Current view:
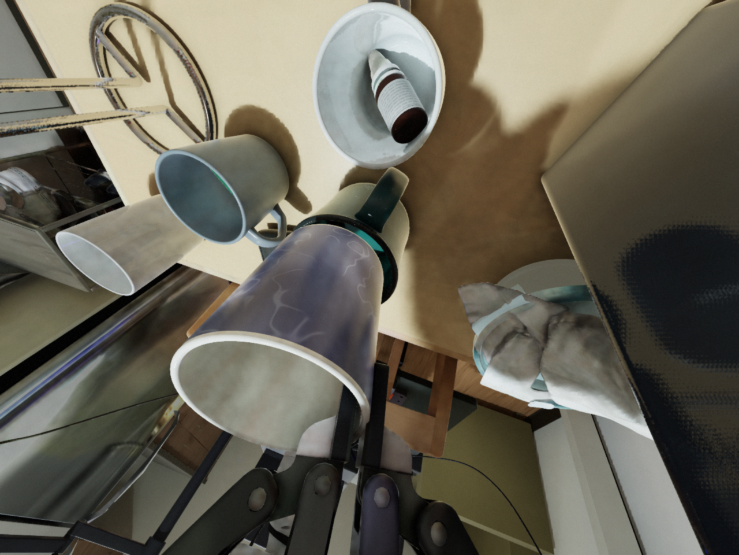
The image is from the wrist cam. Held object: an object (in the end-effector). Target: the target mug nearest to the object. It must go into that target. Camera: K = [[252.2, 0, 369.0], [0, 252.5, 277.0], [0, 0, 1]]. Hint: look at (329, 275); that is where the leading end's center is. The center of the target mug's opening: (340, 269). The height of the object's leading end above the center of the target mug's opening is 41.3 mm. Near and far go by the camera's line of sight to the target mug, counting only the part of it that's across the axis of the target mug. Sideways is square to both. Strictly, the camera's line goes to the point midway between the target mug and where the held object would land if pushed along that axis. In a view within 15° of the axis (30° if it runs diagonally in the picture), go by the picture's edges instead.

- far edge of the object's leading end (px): (309, 308)
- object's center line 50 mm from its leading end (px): (306, 326)
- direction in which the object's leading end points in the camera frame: [0.12, -0.55, 0.82]
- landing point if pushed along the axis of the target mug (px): (349, 244)
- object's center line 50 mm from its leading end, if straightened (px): (293, 330)
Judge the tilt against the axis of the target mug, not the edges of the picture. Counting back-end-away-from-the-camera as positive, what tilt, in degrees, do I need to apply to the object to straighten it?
10 degrees
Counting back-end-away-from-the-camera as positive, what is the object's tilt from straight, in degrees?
-10 degrees
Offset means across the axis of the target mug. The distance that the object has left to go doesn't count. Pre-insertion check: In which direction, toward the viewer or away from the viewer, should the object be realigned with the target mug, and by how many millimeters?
Away from the viewer, 29.8 mm
